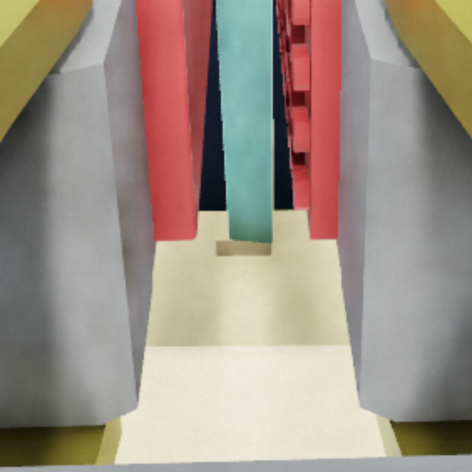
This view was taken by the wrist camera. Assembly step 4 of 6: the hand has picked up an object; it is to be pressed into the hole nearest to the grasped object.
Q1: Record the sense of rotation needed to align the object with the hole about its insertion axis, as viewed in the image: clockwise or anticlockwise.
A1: anticlockwise
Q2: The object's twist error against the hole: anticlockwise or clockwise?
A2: The twist error is clockwise.
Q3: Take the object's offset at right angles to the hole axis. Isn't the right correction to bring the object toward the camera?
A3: No
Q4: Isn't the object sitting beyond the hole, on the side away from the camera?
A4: No
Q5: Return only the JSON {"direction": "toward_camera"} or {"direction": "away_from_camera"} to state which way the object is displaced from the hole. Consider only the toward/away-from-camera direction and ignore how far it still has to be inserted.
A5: {"direction": "toward_camera"}
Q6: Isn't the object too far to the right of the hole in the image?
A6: Yes
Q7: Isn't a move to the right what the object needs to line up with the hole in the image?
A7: No
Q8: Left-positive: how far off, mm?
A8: -1.5 mm
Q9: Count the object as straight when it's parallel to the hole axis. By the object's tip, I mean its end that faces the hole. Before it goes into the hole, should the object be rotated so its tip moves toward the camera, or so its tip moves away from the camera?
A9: It should be rotated so its tip moves toward the camera.
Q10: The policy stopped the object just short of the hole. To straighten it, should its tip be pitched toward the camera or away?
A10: Its tip should be pitched toward the camera.
